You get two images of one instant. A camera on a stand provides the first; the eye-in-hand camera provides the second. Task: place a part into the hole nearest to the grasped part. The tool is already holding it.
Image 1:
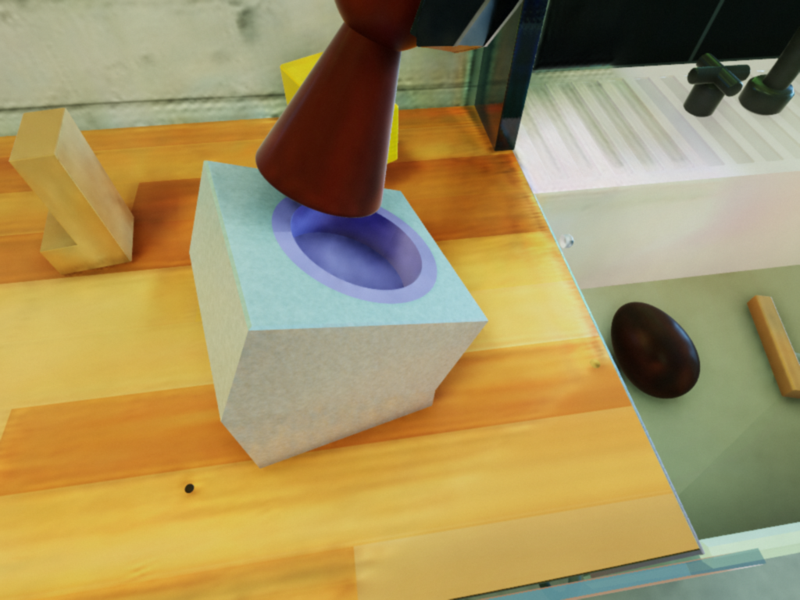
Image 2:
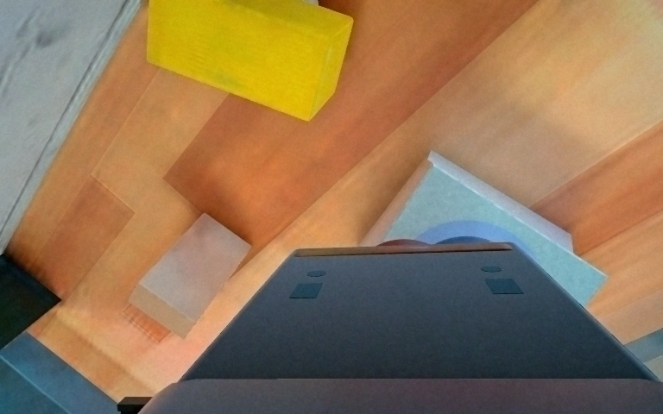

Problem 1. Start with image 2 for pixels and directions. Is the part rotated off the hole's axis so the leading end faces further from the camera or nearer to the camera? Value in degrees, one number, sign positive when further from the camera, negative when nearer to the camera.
2.6
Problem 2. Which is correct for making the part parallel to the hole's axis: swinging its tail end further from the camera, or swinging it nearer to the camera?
further
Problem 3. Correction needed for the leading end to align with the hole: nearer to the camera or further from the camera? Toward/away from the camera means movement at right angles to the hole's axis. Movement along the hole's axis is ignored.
further
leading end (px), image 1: [320, 180]
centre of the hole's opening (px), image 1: [359, 241]
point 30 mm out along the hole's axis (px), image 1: [399, 151]
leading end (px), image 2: [404, 298]
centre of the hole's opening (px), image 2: [465, 298]
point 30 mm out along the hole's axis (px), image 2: [478, 329]
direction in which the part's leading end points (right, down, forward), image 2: [0.13, -0.07, 0.99]
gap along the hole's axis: 7.9 mm
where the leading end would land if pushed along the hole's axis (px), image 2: [404, 291]
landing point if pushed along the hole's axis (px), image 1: [312, 202]
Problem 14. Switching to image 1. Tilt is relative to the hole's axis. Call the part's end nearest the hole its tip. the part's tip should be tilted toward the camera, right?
no
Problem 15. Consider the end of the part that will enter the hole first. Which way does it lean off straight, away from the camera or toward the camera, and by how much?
Toward the camera, 2.5°
